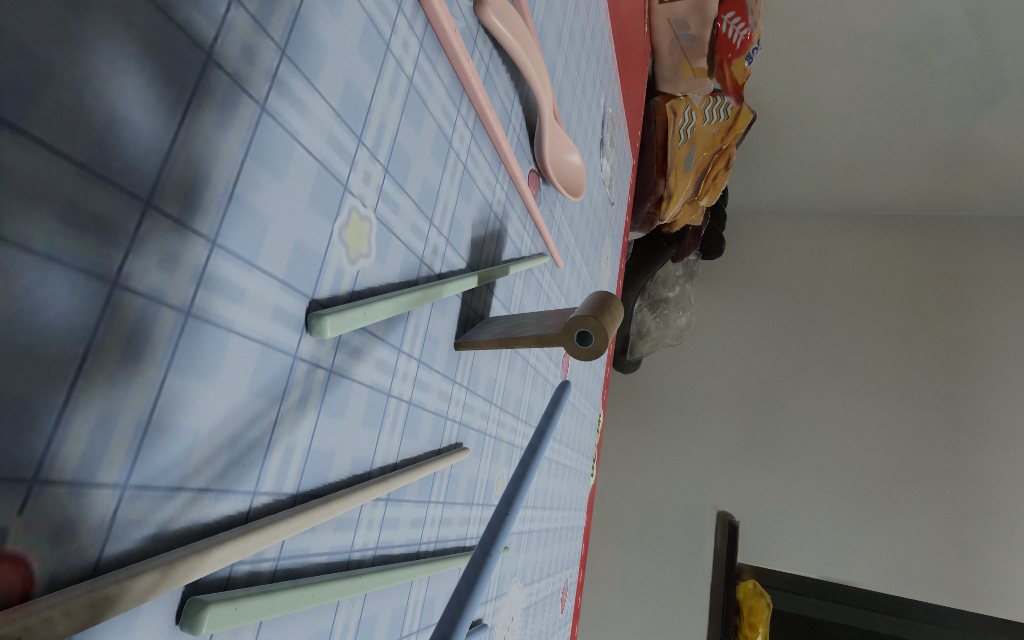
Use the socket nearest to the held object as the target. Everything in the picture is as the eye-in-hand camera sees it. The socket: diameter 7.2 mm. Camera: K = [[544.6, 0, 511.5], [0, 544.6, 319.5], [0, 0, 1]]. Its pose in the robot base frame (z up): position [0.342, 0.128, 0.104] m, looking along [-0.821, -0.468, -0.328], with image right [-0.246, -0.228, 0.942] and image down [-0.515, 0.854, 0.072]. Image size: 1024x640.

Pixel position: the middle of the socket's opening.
[584, 338]
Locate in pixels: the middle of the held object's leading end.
[567, 381]
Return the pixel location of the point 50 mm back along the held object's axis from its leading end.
[519, 485]
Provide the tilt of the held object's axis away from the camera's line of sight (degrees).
38 degrees
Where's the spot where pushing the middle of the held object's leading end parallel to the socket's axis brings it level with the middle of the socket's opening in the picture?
[589, 345]
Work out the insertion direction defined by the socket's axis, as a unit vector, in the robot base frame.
[-0.67, -0.74, 0.00]
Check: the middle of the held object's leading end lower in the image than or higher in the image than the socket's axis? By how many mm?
Lower, 2.6 mm
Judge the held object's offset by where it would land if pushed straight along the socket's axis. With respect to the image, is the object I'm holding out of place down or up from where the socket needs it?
down
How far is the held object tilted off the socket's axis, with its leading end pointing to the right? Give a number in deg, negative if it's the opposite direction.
1
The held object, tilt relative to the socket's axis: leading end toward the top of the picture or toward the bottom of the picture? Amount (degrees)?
Up, 11 degrees
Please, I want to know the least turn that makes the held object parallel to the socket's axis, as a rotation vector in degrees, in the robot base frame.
[1, -1, -11]
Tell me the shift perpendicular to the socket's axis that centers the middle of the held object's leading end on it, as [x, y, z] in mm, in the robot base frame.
[2.0, -1.8, -2.4]
